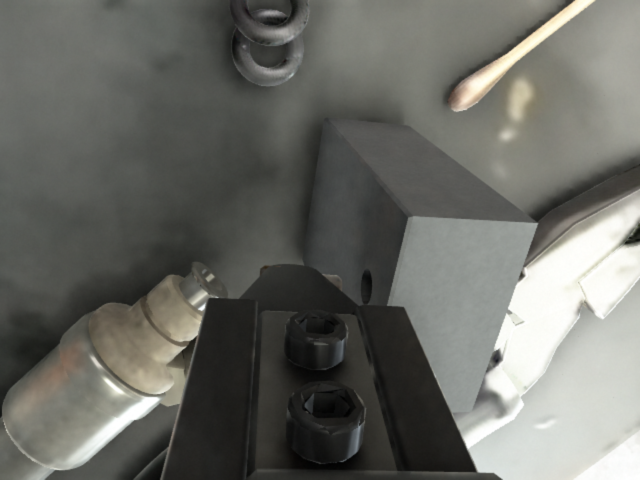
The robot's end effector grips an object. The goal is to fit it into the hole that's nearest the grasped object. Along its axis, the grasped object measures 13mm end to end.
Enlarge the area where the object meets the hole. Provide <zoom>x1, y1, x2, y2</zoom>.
<zoom>300, 260, 400, 360</zoom>
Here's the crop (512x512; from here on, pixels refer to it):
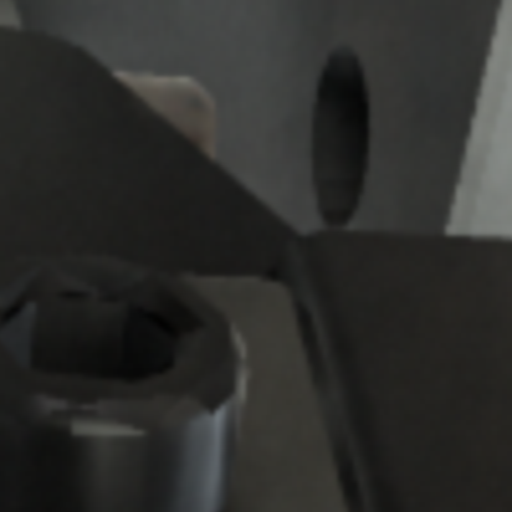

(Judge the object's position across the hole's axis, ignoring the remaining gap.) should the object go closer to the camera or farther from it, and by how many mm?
closer to the camera, 4 mm

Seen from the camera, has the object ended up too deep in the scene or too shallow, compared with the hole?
Too deep

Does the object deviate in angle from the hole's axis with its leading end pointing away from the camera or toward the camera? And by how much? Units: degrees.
12° toward

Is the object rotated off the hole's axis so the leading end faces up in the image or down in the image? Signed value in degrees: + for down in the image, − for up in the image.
+1

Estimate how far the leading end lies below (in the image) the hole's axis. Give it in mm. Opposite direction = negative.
0
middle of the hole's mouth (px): [339, 138]
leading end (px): [212, 143]
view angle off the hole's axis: 70°
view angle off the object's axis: 84°
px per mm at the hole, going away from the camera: 11.0
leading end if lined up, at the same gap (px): [251, 136]
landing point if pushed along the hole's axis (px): [296, 144]
